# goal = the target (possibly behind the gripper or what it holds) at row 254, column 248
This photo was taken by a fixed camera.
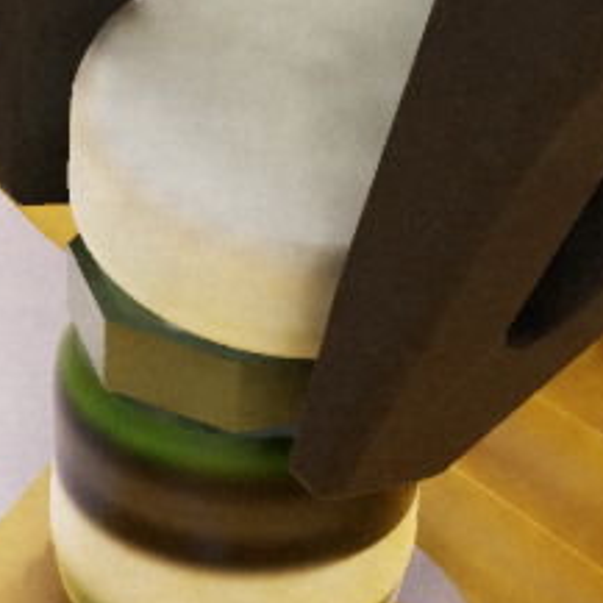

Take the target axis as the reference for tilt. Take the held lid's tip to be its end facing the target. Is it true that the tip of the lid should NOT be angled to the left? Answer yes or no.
yes
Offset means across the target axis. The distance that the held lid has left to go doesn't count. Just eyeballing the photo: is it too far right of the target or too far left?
It's too far right.
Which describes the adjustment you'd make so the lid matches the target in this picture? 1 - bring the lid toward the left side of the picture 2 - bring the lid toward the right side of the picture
1
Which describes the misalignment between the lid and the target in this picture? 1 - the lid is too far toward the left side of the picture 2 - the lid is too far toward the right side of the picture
2
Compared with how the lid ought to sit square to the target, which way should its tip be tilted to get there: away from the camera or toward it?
Toward it
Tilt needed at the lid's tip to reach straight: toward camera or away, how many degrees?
Toward, 13°
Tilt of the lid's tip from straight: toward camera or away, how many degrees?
Away, 13°
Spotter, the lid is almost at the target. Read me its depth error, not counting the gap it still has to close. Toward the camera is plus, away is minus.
+3.2 mm
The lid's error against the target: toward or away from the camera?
Toward
